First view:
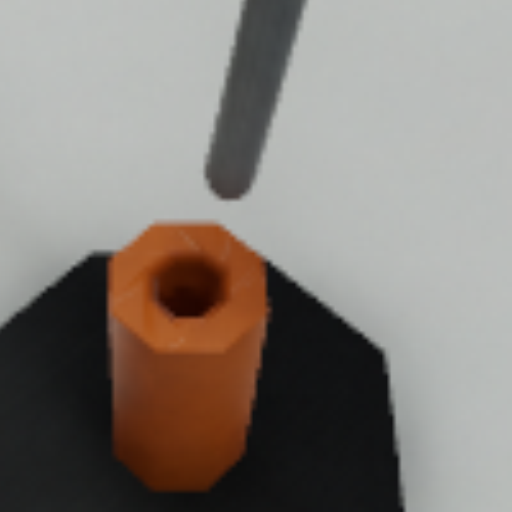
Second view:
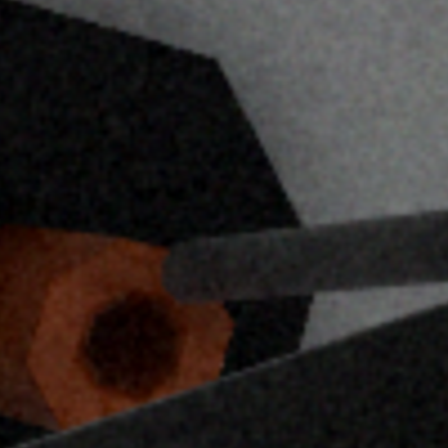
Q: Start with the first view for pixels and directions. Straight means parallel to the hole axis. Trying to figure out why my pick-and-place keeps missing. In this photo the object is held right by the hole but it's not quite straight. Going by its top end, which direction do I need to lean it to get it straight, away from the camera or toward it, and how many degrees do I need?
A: Toward the camera, 3°
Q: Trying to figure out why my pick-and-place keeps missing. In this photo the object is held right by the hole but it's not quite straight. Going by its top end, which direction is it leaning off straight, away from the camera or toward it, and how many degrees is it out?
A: Away from the camera, 3°
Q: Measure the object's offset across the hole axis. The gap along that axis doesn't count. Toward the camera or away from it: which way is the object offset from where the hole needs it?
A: Away
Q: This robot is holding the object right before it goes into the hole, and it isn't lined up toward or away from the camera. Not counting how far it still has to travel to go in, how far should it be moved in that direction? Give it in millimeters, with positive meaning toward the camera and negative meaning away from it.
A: +6.6 mm
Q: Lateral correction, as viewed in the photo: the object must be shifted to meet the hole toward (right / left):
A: Left
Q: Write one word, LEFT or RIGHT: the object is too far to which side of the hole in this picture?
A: RIGHT
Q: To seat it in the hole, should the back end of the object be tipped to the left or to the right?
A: left
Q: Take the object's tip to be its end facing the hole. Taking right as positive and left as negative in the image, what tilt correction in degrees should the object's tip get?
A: 7°
